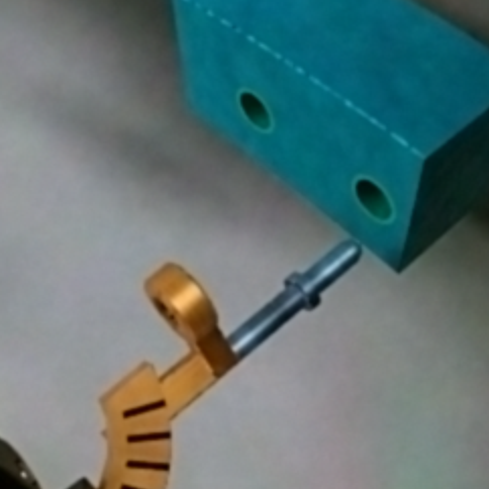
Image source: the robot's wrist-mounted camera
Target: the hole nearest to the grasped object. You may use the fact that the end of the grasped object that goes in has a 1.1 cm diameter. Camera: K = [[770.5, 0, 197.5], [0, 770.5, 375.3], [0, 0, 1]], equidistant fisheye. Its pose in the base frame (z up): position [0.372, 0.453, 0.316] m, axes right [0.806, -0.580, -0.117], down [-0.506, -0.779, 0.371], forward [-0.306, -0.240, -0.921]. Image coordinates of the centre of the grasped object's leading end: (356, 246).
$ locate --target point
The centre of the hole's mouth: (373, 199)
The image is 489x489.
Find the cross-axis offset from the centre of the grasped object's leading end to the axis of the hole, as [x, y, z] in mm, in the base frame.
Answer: [0.4, 7.1, 0.6]
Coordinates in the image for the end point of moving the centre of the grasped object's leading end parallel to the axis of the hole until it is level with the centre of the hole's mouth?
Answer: (385, 221)
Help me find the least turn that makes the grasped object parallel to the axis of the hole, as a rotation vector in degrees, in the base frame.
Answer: [-1, 3, -1]
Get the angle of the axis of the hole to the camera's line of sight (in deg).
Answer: 59.3°
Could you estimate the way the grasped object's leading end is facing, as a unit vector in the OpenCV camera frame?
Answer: [0.76, -0.64, 0.15]
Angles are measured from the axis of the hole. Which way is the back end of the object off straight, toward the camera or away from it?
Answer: Away from the camera, by 3.5°.
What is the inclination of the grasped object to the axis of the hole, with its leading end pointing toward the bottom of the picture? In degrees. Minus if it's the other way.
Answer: -0.3
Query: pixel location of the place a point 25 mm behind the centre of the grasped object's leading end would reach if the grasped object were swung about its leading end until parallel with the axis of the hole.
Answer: (290, 301)
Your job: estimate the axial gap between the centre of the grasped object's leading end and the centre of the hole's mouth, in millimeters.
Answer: 12 mm
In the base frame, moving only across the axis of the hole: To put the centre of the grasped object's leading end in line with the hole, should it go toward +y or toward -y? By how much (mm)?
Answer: +y, 7 mm
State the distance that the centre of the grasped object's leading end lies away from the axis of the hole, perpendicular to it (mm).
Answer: 7 mm
